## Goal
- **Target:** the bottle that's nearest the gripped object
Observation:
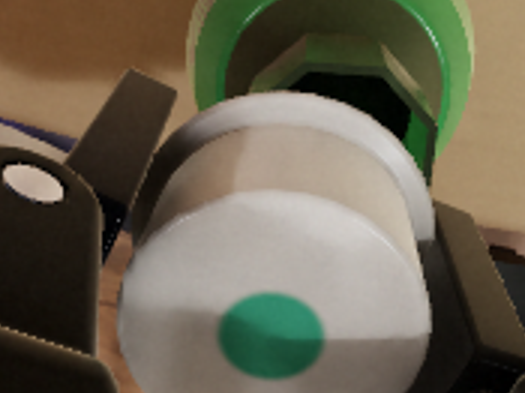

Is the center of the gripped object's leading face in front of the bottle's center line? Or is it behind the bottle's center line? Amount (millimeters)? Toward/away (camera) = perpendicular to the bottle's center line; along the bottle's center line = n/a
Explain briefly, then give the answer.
Leading end at [281, 233], bottle at [338, 157]
Gap along the axis ≈ 19.5 mm
Pushed straight on, it lands at [288, 176]
Its miss has a component of 20.2 px away from the viewer
Scale that way ≈ 6.6 px/mm
Offset = 20.2 / 6.6 = 3.1 mm
Final answer: 3.1 mm behind
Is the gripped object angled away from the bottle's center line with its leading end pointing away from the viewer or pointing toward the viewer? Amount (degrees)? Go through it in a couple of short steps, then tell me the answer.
If it were straight, the gripped object would be seen about 25° from end-on
It's seen about 25° from end-on
Its tail end leans 25 - 25 = 0°
Final answer: 0°
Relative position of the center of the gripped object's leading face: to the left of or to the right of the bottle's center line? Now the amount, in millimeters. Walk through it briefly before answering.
Leading end at [281, 233], bottle at [338, 157]
Gap along the axis ≈ 19.5 mm
Pushed straight on, it lands at [288, 176]
Its miss has a component of 49.8 px to the left
Scale that way ≈ 7.13 px/mm
Offset = 49.8 / 7.13 = 7.0 mm
Final answer: 7.0 mm left
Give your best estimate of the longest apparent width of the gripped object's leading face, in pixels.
299
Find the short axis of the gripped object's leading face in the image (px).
267
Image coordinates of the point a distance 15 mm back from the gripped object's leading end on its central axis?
[274, 294]
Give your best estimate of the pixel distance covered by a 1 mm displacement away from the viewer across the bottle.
6.7
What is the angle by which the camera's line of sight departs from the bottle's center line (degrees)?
20
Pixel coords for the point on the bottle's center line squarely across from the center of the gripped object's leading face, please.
[341, 211]
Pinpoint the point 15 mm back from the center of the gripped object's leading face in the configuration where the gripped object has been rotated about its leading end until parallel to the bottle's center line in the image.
[275, 293]
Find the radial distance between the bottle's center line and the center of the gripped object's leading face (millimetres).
7.6
